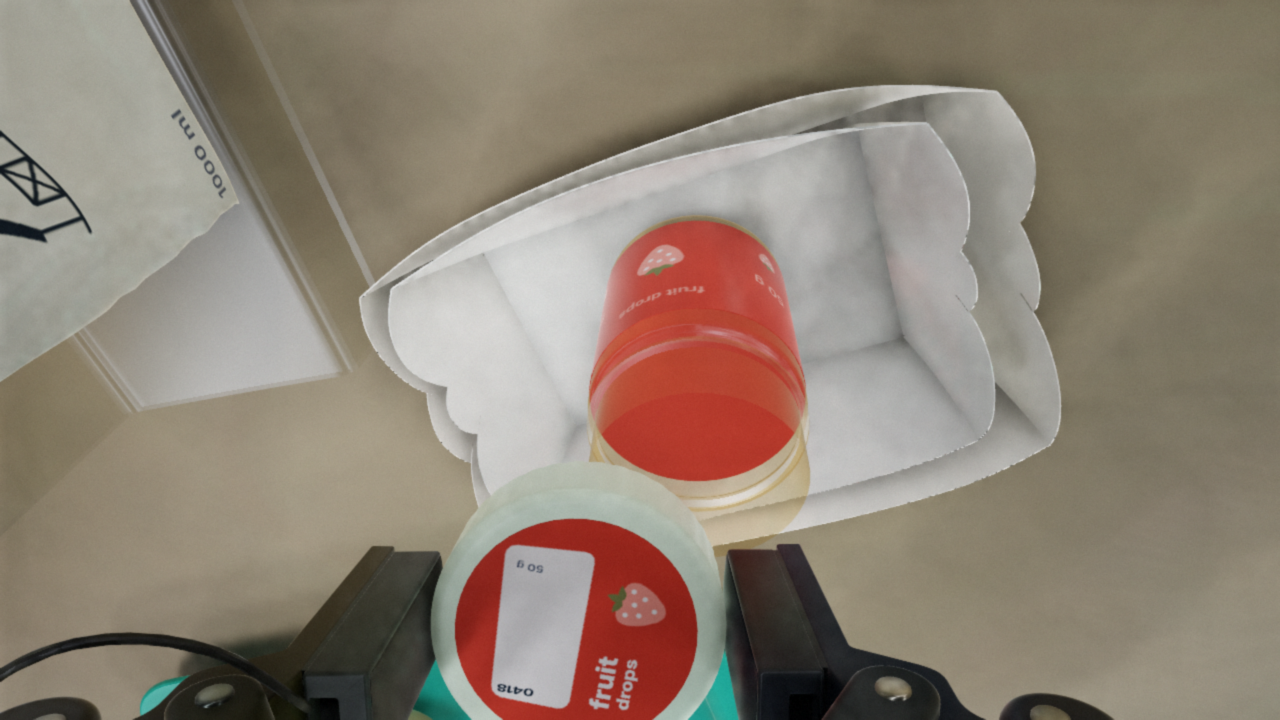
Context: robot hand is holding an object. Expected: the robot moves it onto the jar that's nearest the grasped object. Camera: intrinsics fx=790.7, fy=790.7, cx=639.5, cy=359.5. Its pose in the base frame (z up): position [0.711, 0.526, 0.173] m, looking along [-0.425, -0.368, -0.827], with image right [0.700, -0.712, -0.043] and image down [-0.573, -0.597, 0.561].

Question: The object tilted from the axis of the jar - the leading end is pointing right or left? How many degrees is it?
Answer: 1 degree left

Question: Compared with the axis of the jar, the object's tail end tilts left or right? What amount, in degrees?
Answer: 1 degree right

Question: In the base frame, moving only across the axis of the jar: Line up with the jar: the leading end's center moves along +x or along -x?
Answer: +x

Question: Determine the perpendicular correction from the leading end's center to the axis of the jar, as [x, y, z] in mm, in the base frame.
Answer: [26.0, -6.6, 0.0]

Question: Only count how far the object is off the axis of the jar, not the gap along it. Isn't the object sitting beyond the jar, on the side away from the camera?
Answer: Yes

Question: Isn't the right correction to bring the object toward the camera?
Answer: Yes

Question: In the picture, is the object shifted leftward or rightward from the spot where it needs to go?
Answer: It's shifted leftward.

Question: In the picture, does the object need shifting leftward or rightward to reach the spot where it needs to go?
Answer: It needs shifting rightward.

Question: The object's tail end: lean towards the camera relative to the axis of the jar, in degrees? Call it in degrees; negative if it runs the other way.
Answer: 24

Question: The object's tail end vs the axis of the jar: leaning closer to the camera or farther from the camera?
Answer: Closer

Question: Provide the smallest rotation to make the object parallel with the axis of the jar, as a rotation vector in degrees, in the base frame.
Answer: [15, -19, 0]

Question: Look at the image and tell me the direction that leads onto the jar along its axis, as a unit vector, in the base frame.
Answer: [0.00, 0.00, -1.00]
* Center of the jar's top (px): (697, 482)
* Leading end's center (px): (584, 590)
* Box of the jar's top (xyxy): [587, 392, 811, 559]
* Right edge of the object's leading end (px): (719, 596)
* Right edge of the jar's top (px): (810, 488)
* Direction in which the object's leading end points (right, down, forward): [0.00, -0.17, 0.98]
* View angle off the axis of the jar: 43 degrees
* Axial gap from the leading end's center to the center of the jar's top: 18.0 mm
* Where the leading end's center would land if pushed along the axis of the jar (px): (592, 525)
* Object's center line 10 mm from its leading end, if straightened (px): (579, 631)
